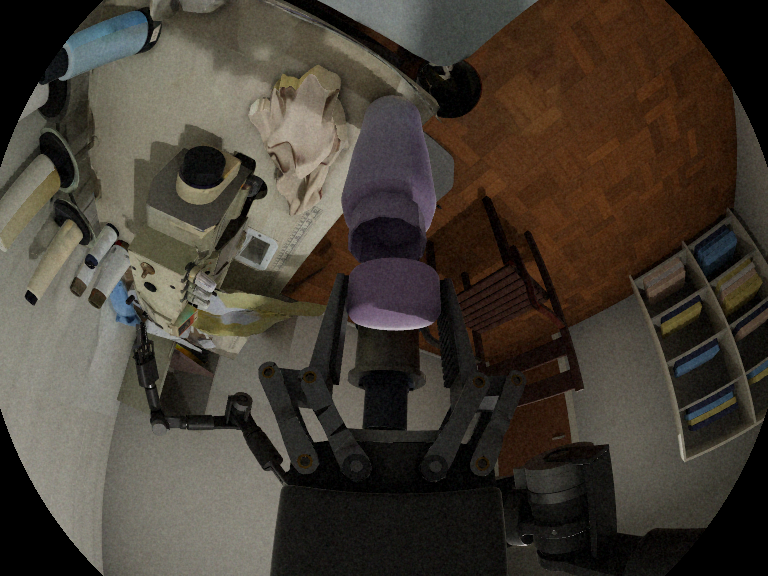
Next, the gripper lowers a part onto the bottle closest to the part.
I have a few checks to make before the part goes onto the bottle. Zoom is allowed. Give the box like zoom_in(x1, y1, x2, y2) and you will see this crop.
zoom_in(310, 180, 460, 330)
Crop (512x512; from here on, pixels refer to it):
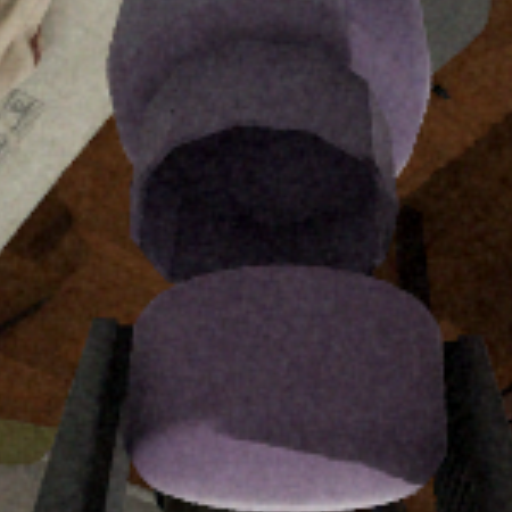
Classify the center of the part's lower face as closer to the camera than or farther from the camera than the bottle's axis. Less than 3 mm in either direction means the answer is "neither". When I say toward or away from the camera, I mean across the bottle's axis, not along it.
farther
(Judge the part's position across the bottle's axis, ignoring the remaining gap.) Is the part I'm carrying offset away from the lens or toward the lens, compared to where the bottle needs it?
It's offset away from the lens.
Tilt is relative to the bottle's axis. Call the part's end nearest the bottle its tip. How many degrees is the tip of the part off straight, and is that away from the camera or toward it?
13.7°, toward the camera
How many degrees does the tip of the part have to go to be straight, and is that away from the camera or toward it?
13.7°, away from the camera
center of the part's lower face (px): [287, 336]
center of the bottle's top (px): [262, 223]
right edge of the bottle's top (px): [397, 228]
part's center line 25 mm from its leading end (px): [285, 468]
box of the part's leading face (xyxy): [134, 262, 439, 391]
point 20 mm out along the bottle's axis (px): [258, 307]
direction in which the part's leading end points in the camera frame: [0.03, -0.92, 0.38]
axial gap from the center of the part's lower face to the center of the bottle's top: 16.0 mm
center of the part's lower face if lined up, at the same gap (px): [259, 289]
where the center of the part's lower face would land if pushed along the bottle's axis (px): [288, 271]
